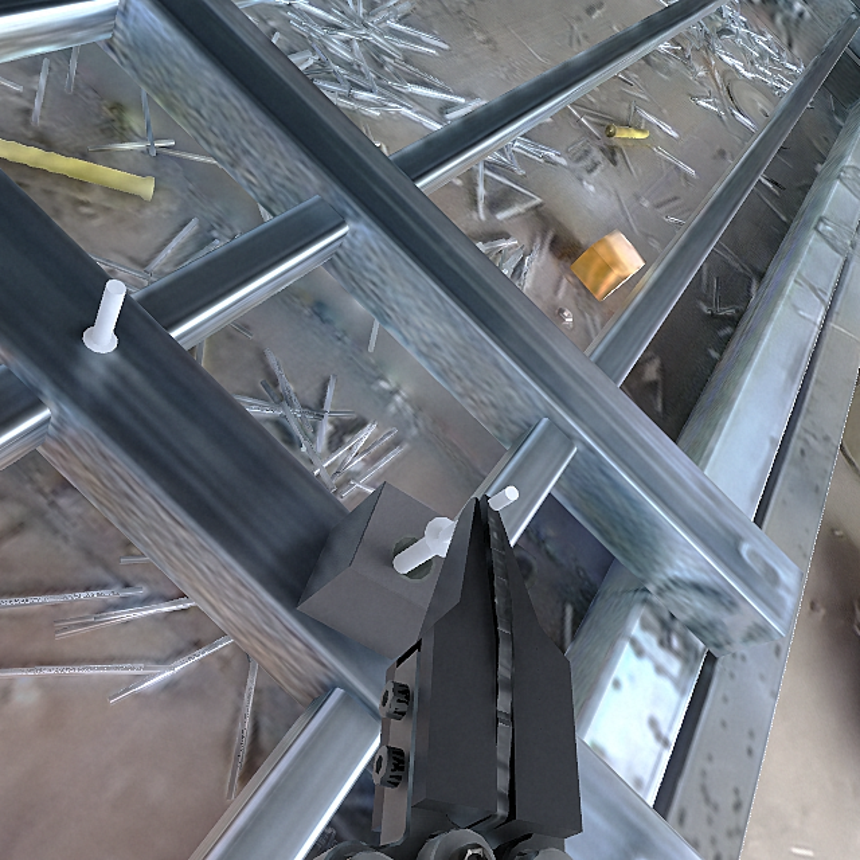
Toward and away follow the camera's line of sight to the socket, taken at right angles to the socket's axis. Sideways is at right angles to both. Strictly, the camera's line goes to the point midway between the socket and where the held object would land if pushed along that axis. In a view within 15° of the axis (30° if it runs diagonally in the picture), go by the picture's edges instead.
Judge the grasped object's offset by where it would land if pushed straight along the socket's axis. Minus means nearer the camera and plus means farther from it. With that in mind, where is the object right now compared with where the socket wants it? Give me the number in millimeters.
-4.6 mm

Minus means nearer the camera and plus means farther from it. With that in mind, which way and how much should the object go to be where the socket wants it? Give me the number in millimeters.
+4.6 mm

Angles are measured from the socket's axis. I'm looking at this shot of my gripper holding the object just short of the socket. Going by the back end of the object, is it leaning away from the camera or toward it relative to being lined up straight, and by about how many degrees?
Toward the camera, 8.5°

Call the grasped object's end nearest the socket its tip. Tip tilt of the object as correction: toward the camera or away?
As correction, the tip should be tilted 8.5° toward the camera.
